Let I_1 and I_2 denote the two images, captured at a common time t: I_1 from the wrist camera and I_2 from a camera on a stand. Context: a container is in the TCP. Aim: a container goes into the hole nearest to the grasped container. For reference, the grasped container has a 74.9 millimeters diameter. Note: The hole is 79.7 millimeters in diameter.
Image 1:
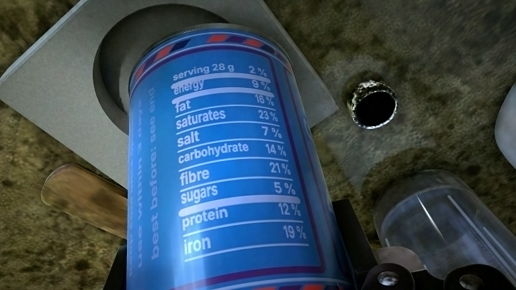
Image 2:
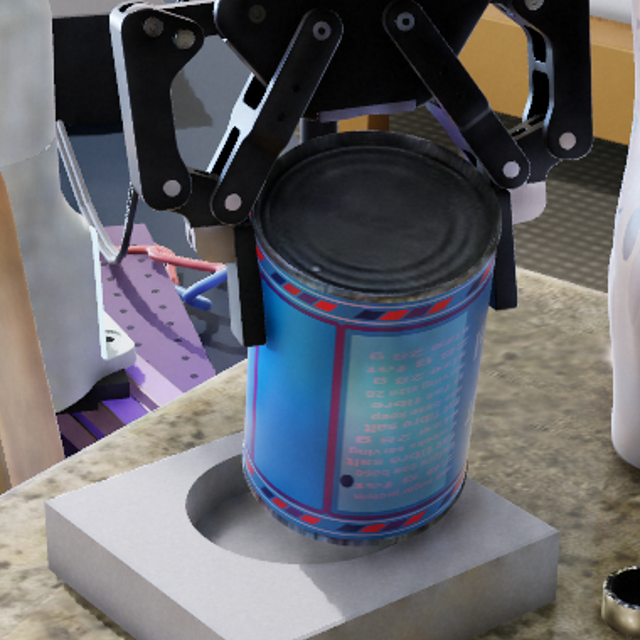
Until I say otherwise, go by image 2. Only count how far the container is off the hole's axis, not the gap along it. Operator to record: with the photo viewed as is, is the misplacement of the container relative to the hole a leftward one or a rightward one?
Rightward
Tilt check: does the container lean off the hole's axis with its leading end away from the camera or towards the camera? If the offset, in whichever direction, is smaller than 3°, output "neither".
Away
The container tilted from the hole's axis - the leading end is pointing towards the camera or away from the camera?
Away
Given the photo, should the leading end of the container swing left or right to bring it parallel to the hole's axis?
Right
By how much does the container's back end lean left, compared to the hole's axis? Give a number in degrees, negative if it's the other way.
-3
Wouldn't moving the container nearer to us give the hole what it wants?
Yes
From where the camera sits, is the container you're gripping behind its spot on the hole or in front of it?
Behind
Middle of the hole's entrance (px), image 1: [179, 86]
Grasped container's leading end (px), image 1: [213, 89]
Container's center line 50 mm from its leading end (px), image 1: [226, 183]
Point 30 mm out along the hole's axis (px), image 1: [177, 119]
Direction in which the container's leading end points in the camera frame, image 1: [-0.16, -0.81, 0.56]
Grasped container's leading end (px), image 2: [354, 460]
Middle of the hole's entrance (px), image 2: [305, 501]
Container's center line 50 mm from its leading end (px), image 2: [364, 354]
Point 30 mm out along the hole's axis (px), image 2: [304, 421]
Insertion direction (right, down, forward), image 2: [0.00, 0.90, 0.43]
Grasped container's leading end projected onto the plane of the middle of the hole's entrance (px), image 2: [354, 494]
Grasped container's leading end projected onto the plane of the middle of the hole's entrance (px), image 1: [212, 76]
